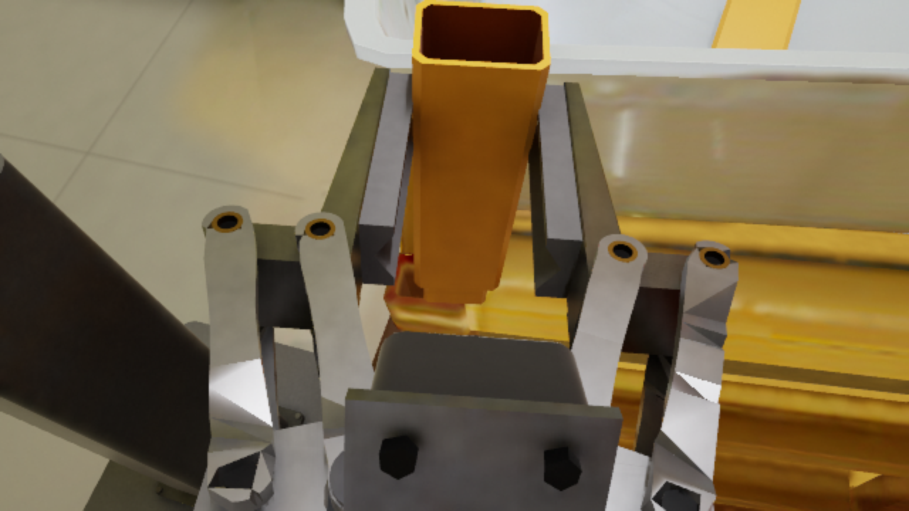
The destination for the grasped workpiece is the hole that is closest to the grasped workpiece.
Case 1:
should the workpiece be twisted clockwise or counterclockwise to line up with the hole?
clockwise
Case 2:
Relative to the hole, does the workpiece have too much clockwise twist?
No.
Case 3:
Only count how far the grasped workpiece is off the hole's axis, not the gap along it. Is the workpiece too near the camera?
Yes
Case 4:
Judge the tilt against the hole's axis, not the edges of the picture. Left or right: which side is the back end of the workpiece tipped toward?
Right
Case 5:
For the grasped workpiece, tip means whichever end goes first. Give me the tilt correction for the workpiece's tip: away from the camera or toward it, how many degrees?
Toward the camera, 2.3°
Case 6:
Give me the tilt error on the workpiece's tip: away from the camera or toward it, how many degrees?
Away from the camera, 2.3°
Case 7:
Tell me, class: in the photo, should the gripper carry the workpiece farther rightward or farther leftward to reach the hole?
It should carry it farther leftward.
